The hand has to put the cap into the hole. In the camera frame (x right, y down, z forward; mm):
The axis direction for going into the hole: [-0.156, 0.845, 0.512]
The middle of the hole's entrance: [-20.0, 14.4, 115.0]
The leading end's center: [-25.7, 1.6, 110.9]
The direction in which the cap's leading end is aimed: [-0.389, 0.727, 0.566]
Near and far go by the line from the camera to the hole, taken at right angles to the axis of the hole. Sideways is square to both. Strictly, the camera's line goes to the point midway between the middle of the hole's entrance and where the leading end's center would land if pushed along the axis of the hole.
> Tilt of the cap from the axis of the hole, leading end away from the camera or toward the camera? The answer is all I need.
Away

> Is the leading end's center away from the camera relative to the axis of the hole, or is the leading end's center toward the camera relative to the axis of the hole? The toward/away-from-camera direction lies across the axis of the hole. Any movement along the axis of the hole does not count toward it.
Away

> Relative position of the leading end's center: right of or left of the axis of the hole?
Left

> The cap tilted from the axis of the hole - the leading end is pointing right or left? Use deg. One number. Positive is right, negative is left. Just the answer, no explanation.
-13.0
